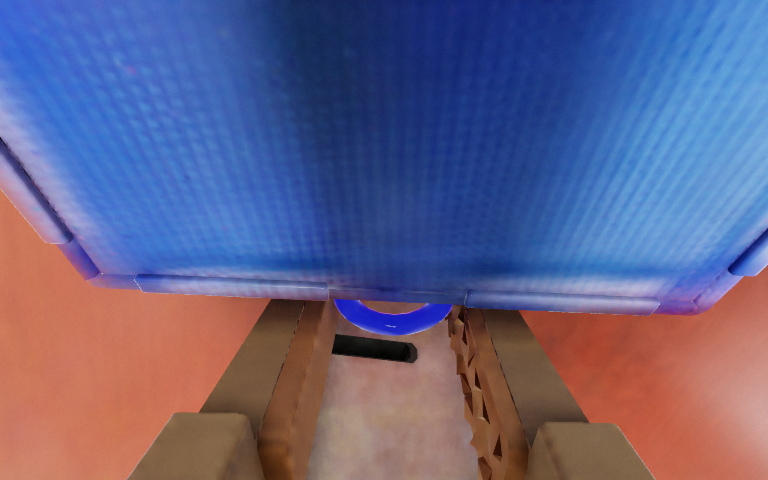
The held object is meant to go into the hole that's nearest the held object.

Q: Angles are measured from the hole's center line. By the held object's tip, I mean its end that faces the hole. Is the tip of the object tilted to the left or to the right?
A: The tip is tilted to the right.
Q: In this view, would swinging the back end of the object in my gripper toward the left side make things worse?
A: Yes
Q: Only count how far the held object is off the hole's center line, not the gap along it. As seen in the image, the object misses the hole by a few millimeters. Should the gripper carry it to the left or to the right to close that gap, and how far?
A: To the left, 4.7 mm
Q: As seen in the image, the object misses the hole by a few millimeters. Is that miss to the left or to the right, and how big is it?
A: To the right, 4.7 mm
